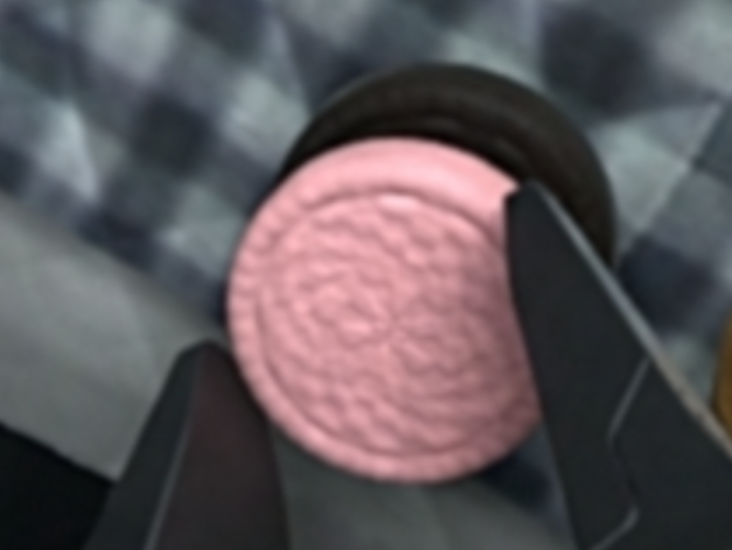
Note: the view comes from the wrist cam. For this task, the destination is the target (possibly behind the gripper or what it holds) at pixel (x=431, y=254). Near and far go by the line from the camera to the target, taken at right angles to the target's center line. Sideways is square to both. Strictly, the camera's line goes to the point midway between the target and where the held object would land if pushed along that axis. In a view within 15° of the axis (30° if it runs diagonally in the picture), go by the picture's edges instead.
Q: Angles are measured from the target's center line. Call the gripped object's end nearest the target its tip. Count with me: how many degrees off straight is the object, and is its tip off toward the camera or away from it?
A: 5 degrees, away from the camera.

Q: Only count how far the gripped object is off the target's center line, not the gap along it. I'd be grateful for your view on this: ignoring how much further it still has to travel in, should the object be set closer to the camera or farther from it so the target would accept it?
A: closer

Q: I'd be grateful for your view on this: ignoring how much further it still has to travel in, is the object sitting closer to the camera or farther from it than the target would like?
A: farther
